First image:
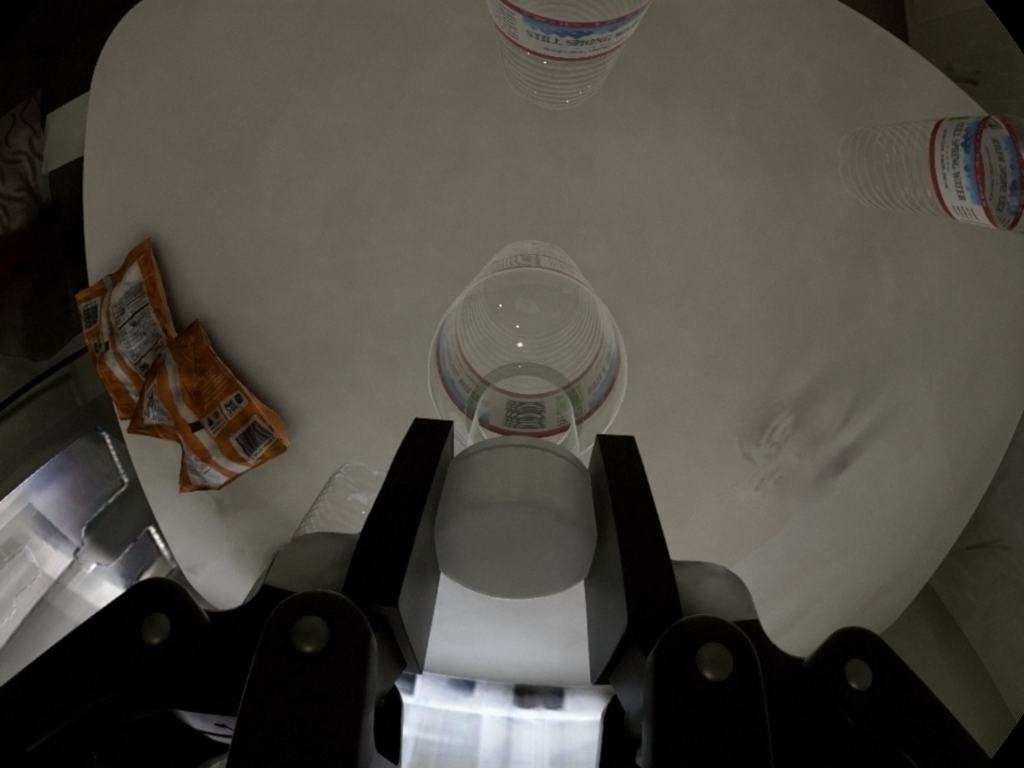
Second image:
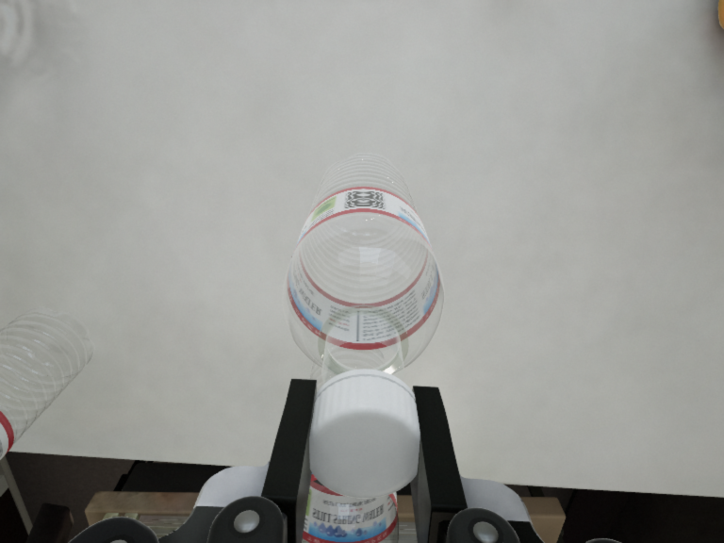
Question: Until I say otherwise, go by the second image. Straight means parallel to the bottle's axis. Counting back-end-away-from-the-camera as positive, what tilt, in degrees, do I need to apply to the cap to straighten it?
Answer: 5 degrees
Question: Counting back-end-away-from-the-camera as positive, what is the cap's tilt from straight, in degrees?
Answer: -5 degrees
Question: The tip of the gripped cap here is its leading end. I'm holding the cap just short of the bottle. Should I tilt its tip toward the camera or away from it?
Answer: Toward the camera.
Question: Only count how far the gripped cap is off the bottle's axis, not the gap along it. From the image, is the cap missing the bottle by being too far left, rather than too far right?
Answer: No
